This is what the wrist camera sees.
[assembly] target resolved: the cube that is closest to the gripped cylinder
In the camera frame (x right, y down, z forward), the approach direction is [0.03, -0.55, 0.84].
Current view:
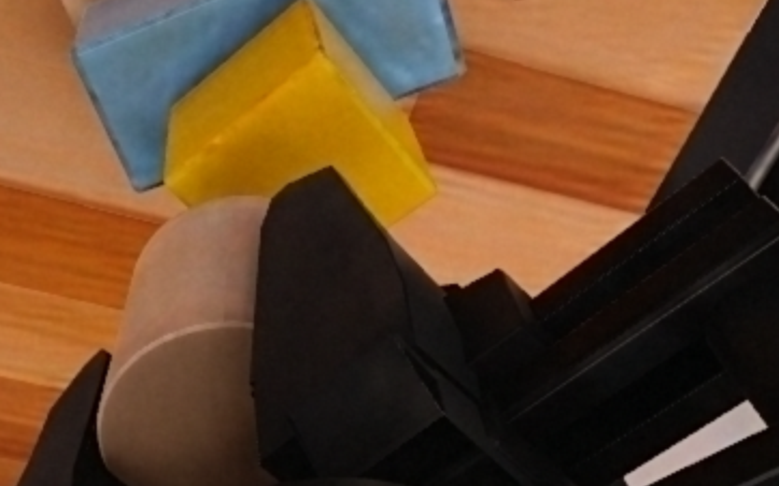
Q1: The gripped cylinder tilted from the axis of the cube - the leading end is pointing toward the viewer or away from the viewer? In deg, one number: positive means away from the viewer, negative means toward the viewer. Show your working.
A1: Leading end at (244, 295)
30 mm back along its center line: (239, 440)
If it were straight, that would be at (250, 449)
The difference has a component of 9.4 px toward the viewer
At about 7.36 px/mm, that's 9.4 / 7.36 = 1.3 mm
Its back end leans asin(1.3 / 30) = 2° that way, so its leading end points away from the viewer
So: 2
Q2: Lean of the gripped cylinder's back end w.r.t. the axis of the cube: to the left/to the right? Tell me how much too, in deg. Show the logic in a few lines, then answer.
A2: Leading end at (244, 295)
30 mm back along its center line: (239, 440)
If it were straight, that would be at (250, 449)
The difference has a component of 10.2 px to the left
At about 9.65 px/mm, that's 10.2 / 9.65 = 1.1 mm
Its back end leans asin(1.1 / 30) = 2° that way, so its leading end points to the right
So: 2° left
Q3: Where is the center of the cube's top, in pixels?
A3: (300, 189)
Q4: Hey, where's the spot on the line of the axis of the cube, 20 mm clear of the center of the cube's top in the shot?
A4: (312, 258)
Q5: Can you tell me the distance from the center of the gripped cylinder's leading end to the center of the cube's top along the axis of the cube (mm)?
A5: 21.4
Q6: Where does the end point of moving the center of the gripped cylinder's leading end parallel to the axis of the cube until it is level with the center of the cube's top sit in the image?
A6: (240, 218)
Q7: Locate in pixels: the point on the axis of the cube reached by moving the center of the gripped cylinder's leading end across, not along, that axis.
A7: (313, 264)
